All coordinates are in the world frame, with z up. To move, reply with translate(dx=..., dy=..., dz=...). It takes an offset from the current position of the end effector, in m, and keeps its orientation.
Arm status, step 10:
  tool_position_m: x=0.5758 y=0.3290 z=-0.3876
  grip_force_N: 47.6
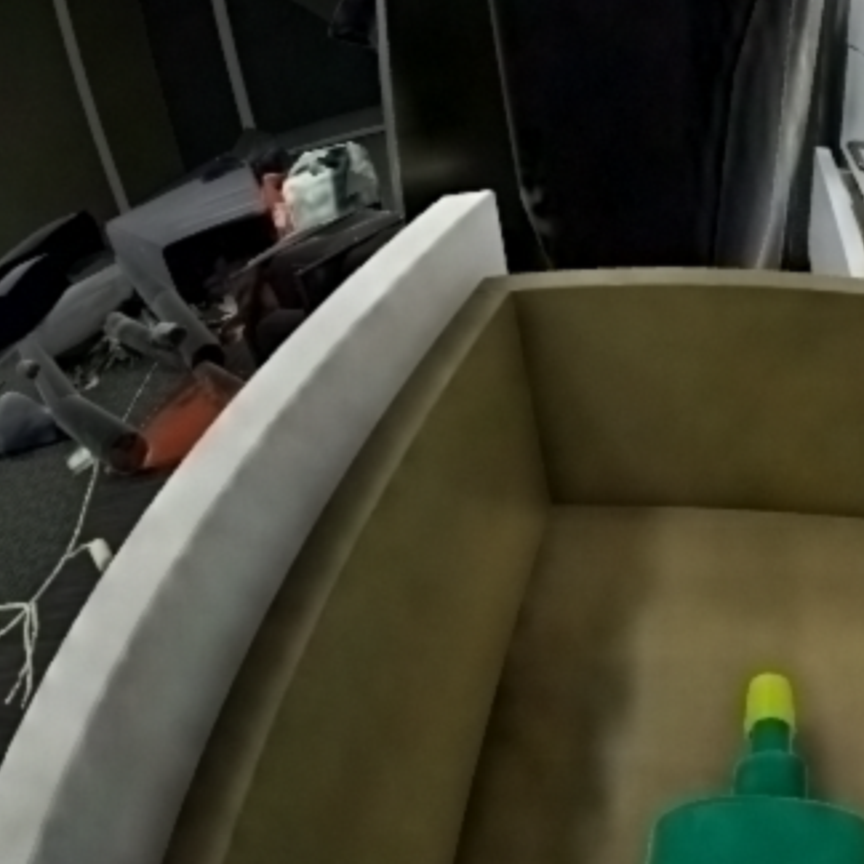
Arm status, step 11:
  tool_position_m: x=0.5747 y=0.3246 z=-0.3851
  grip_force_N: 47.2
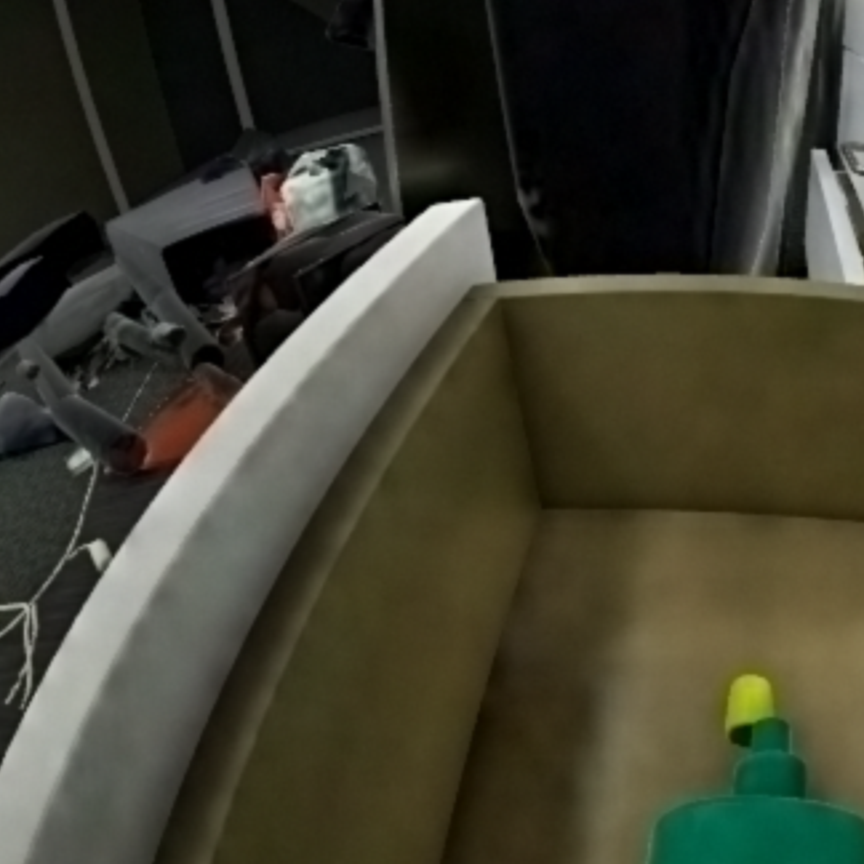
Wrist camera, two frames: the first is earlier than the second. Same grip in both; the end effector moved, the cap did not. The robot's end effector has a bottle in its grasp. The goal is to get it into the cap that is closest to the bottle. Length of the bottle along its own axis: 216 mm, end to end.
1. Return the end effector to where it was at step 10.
translate(dx=0.0011, dy=0.0044, dz=-0.0025)
